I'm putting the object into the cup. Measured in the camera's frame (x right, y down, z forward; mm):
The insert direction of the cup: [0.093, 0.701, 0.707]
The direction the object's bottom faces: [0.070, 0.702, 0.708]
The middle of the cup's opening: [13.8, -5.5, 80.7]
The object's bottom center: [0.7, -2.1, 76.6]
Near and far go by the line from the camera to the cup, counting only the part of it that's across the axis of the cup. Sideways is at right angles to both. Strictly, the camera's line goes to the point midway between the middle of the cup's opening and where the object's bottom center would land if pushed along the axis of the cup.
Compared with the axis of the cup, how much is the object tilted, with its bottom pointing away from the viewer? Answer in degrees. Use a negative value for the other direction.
0
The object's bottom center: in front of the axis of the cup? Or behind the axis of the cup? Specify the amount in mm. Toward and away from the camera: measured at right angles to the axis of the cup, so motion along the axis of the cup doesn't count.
in front, 5.8 mm
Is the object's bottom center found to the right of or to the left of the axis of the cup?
left
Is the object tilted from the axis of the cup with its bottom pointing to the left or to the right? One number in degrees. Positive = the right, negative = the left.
-1
